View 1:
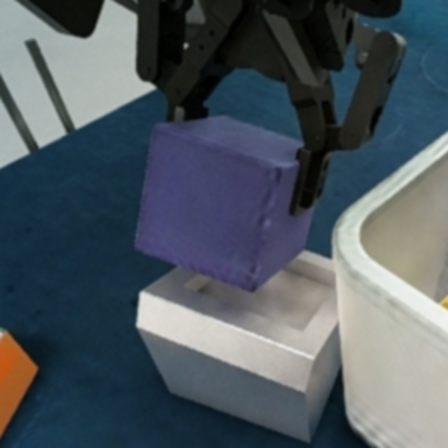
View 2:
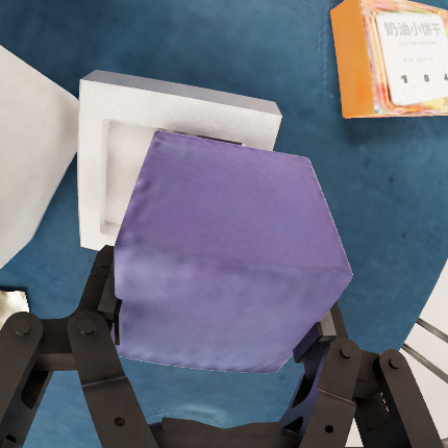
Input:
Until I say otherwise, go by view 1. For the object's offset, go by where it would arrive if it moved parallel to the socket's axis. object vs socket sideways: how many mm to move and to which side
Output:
28.3 mm, right
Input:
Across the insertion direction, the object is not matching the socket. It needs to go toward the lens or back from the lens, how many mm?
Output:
Toward the lens, 4.2 mm.
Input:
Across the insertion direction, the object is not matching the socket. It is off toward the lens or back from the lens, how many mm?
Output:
Back from the lens, 4.2 mm.
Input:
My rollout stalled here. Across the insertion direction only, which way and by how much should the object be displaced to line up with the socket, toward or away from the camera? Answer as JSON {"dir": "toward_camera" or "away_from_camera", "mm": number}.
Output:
{"dir": "toward_camera", "mm": 4.2}
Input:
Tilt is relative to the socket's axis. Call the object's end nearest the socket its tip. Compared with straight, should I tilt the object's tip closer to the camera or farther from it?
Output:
Farther from the camera.
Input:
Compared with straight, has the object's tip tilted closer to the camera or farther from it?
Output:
Closer to the camera.
